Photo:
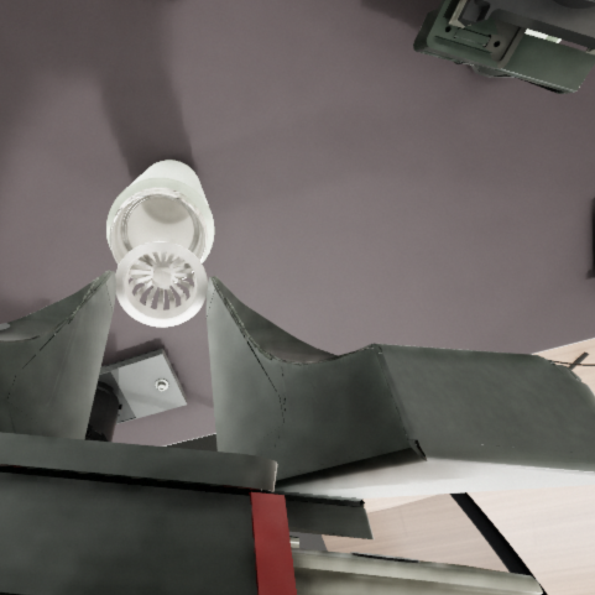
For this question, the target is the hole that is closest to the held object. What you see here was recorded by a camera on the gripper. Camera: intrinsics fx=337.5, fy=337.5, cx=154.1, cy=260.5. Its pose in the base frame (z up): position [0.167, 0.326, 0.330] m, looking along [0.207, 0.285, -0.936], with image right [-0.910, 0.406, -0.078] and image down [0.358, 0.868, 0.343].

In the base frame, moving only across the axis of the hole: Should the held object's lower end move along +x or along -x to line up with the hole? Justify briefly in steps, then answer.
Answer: Move right ≈ -5.5 mm, along [-0.83, 0.56, 0.00]
Move farther from the camera ≈ -12.4 mm, along [0.56, 0.83, 0.00]
x: -5.5 × -0.83 + -12.4 × 0.56 = -2.4 mm
=> -x
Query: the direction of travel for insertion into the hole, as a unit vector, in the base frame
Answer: [0.00, 0.00, -1.00]
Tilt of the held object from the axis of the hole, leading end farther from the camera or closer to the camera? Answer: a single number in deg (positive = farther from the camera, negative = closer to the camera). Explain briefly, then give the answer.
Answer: If it were straight, the held object would be seen about 22° from end-on
It's seen about 22° from end-on
Its rear end leans 22 - 22 = 0°
=> 0
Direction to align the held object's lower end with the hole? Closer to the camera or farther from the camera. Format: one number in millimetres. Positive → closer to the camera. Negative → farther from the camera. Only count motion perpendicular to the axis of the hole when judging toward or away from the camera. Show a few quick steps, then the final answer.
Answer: Leading end at (162, 272), hole at (157, 241)
Gap along the axis ≈ 9.3 mm
Pushed straight in, it lands at (163, 265)
Its miss has a component of 22.7 px farther from the camera
Scale that way ≈ 1.82 px/mm
Offset = 22.7 / 1.82 = 12.5 mm
=> 12.5
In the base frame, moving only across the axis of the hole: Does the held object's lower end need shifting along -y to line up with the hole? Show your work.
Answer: Move right ≈ -5.5 mm, along [-0.83, 0.56, 0.00]
Move farther from the camera ≈ -12.4 mm, along [0.56, 0.83, 0.00]
y: -5.5 × 0.56 + -12.4 × 0.83 = -13.4 mm
=> yes
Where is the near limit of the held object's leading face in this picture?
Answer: (168, 243)
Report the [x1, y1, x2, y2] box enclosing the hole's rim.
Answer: [111, 194, 204, 283]
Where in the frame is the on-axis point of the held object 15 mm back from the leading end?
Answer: (160, 284)
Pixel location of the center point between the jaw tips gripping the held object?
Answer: (161, 270)
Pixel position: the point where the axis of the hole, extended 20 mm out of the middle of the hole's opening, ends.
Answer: (154, 254)
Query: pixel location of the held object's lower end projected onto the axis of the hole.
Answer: (156, 247)
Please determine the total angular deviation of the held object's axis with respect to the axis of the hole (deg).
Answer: 0°
